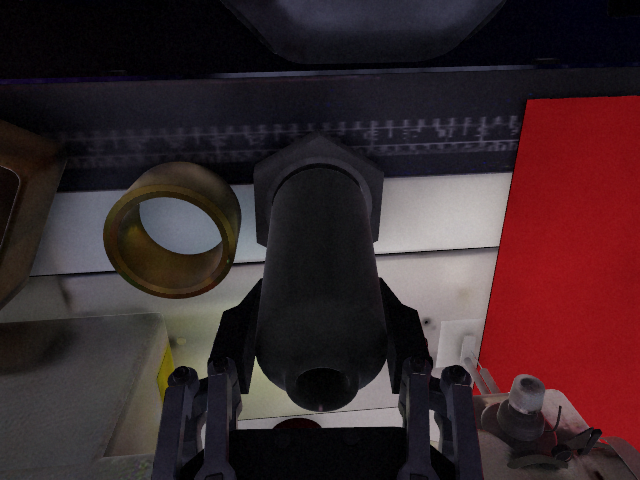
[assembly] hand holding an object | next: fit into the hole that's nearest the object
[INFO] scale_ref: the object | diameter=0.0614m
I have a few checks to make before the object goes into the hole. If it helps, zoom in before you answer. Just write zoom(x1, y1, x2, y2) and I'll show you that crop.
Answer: zoom(150, 100, 530, 480)
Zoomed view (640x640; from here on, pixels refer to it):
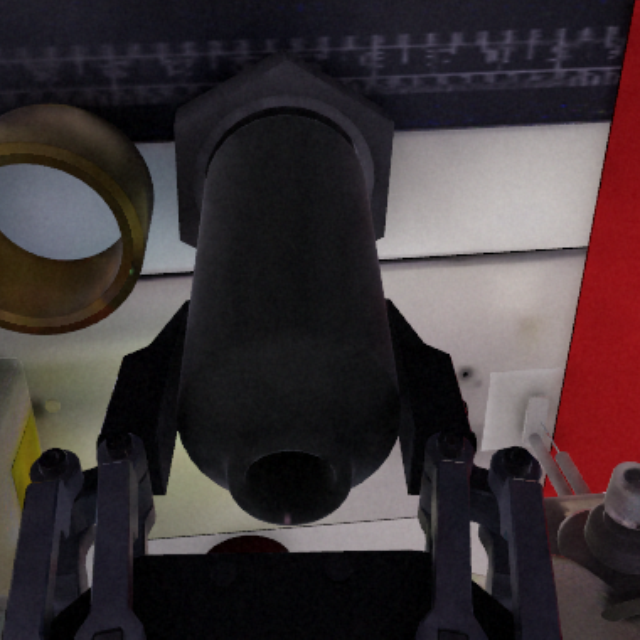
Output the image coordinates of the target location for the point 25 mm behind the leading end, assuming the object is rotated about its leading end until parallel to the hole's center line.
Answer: (291, 215)
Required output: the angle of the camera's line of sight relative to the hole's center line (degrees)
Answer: 23
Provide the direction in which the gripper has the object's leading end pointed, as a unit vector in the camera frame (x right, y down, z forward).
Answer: [-0.01, -0.50, 0.87]
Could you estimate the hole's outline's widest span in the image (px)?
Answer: 159
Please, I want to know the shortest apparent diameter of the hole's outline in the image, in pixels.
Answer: 147
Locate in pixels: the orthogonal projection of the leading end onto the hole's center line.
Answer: (285, 187)
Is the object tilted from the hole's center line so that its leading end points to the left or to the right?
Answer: right
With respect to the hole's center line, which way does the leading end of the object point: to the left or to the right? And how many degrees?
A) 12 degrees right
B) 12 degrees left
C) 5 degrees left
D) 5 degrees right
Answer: D
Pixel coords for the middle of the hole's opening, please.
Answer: (284, 184)
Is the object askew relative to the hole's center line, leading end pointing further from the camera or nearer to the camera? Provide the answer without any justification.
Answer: nearer
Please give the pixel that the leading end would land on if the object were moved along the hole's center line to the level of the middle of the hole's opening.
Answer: (284, 185)
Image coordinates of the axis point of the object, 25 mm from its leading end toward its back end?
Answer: (286, 219)
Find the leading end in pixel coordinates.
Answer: (285, 188)
